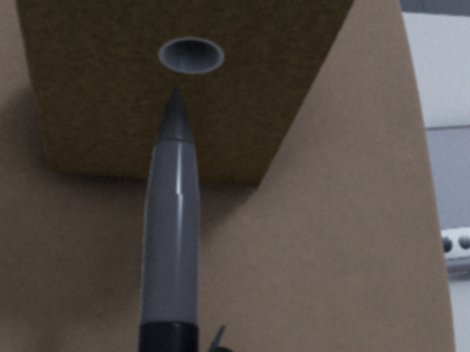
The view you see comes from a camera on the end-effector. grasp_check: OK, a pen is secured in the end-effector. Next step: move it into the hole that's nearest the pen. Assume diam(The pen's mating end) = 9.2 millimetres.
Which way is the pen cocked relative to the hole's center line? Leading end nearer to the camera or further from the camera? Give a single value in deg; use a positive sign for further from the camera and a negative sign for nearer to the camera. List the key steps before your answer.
If it were straight, the pen would be seen about 59° from end-on
It's seen about 62° from end-on
Its tail end leans 62 - 59 = 3° further from the camera, so its leading end points nearer to the camera
So: -3

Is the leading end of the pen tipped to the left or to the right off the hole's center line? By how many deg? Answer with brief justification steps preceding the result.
Leading end at (176, 87)
30 mm back along its center line: (171, 248)
If it were straight, that would be at (167, 245)
The difference has a component of 4.2 px to the right
At about 6.09 px/mm, that's 4.2 / 6.09 = 0.7 mm
Its tail end leans asin(0.7 / 30) = 1° that way, so its leading end points to the left
So: 1° left

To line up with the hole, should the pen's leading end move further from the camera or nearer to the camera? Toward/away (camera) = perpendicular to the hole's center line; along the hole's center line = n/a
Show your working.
Leading end at (176, 87), hole at (191, 56)
Gap along the axis ≈ 4.3 mm
Pushed straight in, it lands at (177, 67)
Its miss has a component of 11.8 px further from the camera
Scale that way ≈ 2.96 px/mm
Offset = 11.8 / 2.96 = 4.0 mm
So: nearer
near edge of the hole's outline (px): (192, 39)
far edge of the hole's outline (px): (190, 71)
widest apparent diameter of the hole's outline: 57 px
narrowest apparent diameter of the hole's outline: 31 px
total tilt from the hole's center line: 3°
